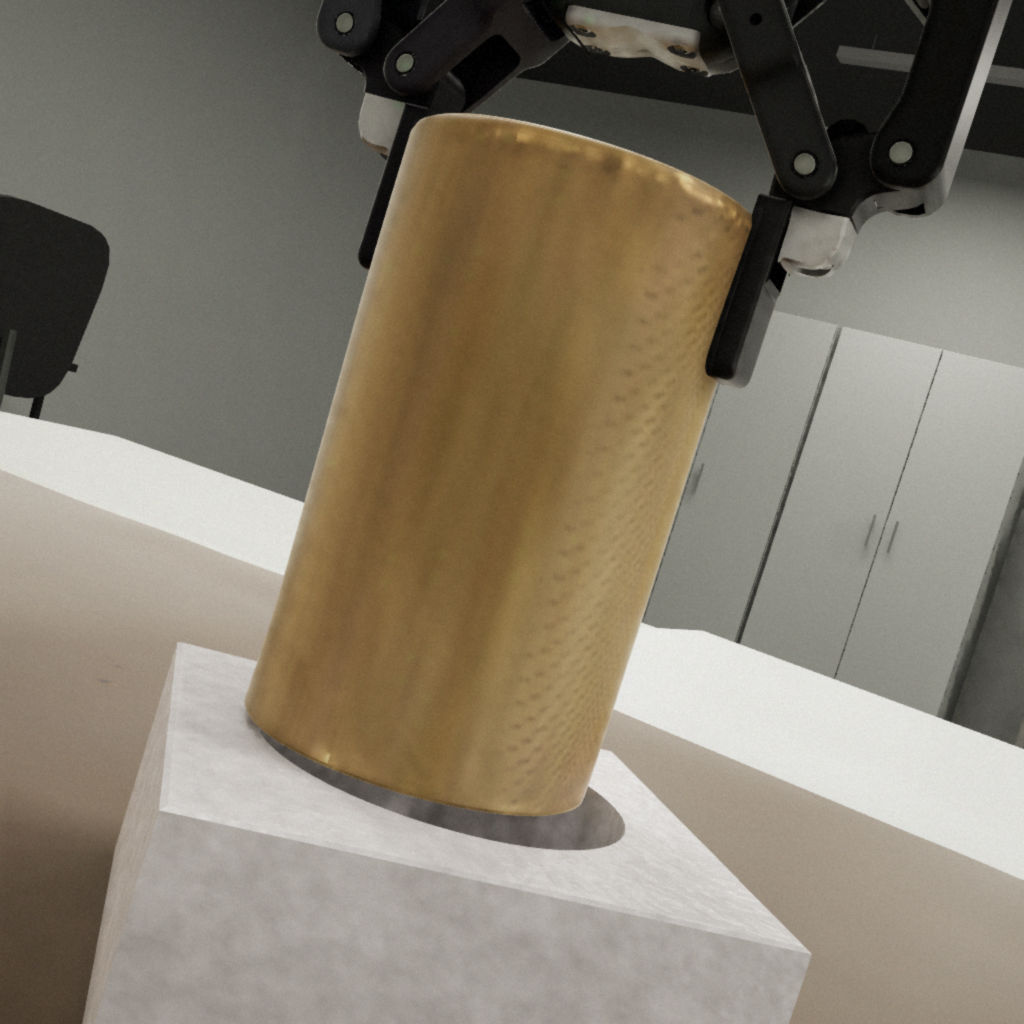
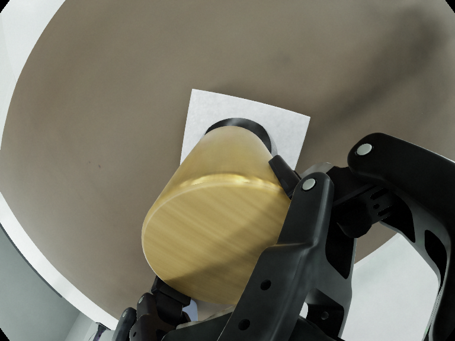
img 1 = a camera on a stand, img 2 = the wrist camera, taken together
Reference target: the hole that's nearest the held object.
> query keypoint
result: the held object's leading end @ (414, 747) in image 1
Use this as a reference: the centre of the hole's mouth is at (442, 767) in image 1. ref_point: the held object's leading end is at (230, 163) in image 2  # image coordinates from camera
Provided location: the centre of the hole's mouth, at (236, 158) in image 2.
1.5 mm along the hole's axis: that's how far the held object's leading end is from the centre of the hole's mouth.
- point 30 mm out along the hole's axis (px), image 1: (482, 639)
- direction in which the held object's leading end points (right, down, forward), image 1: [-0.30, 0.95, 0.07]
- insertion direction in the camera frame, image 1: [-0.30, 0.95, 0.05]
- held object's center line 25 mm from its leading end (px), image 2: (230, 172)
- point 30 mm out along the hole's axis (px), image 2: (237, 168)
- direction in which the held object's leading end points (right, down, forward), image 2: [0.02, -0.36, 0.93]
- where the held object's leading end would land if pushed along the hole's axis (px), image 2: (230, 163)
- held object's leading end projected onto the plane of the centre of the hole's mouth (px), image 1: (412, 753)
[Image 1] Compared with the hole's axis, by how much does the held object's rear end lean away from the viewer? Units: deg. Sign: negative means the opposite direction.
-0.9
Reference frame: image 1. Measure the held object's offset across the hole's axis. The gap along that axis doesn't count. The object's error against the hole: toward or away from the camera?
Away
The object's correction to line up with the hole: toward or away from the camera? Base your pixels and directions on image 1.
Toward
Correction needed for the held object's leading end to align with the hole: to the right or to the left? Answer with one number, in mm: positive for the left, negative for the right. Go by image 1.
-7.4
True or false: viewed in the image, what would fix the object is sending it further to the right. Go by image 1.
True
